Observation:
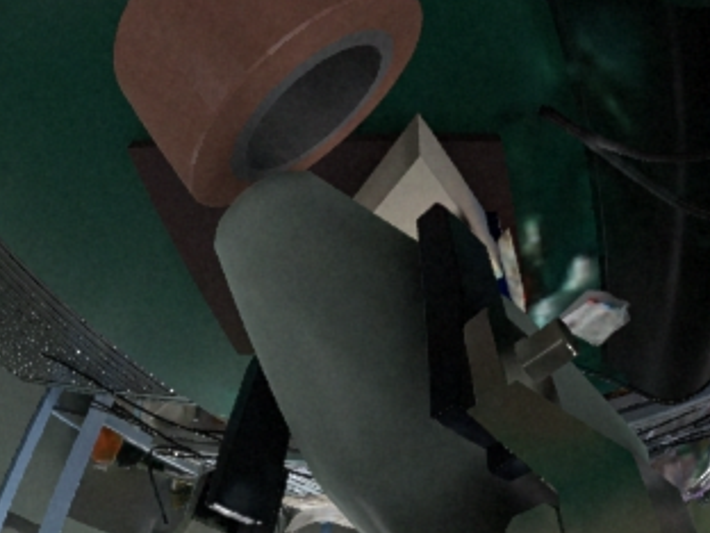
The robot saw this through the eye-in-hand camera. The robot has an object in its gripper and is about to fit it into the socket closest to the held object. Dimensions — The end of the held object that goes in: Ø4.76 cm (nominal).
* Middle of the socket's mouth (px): (317, 111)
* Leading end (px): (250, 192)
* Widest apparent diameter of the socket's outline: 174 px
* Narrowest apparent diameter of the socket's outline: 62 px
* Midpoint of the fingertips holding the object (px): (355, 309)
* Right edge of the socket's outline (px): (381, 58)
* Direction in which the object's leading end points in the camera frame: [-0.63, -0.75, 0.22]

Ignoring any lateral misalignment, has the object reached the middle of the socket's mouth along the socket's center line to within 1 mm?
No
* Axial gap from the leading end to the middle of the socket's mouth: 5.5 mm
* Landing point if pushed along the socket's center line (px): (238, 177)
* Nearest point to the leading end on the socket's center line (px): (329, 124)

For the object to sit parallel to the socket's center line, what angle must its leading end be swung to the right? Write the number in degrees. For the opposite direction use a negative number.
-1
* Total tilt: 1°
